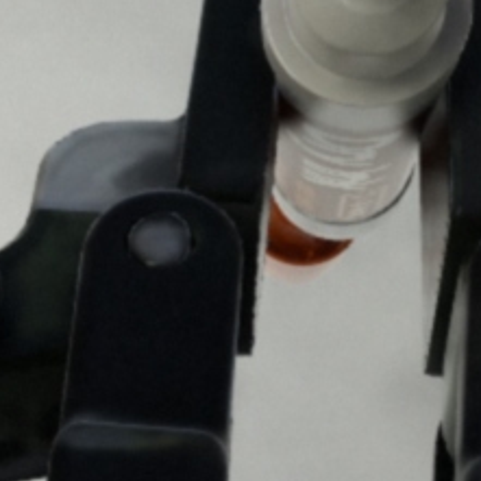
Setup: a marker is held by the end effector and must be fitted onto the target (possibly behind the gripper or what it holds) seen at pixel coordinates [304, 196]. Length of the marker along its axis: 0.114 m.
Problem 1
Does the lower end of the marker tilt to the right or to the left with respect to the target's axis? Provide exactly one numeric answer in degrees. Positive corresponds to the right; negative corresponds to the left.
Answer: +2.2

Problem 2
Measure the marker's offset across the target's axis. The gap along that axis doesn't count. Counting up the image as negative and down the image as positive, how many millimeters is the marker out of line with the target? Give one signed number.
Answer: +2 mm

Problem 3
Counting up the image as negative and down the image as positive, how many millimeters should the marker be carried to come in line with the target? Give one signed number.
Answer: -2 mm

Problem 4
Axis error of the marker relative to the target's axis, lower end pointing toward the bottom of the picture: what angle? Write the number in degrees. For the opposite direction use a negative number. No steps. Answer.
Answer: -5.2

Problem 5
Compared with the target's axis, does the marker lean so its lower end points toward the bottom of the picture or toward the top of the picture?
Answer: up
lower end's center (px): (338, 171)
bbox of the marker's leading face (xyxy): [269, 104, 408, 240]
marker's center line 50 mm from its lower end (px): (350, 100)

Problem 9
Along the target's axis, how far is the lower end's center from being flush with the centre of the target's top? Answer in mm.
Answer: Unclear from nearly end-on: about 3 to 31 mm. A look from the side would settle it.
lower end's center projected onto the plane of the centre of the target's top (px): (328, 211)
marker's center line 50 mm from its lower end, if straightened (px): (367, 58)
